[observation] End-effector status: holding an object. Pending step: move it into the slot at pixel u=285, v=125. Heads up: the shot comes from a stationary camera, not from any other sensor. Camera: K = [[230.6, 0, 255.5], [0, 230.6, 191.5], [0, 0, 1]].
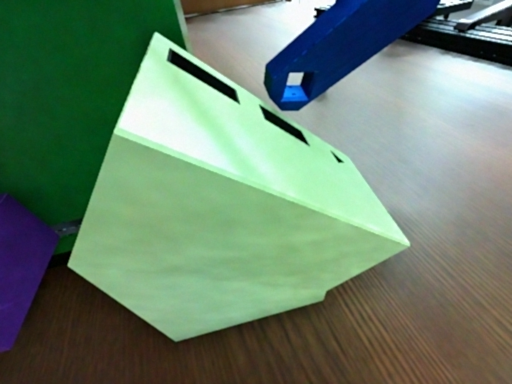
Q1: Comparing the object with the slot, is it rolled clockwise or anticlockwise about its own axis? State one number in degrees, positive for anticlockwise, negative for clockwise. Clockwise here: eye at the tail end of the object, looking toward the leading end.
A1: 10.5

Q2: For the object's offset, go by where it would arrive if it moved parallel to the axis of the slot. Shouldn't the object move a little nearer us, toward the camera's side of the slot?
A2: Yes

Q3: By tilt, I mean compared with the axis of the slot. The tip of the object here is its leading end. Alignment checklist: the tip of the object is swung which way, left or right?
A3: left

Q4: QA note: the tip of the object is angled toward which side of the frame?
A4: Left
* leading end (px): (272,97)
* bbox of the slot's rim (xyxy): [260, 105, 308, 145]
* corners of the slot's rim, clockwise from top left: (260,105), (300,130), (308,145), (266,120)
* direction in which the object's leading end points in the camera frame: [-0.77, 0.47, 0.42]
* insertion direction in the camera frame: [-0.58, 0.62, 0.52]
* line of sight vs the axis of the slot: 75.1 degrees
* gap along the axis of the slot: 2.2 mm
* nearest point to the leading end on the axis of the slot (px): (289,120)
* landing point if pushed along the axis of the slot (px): (268,102)
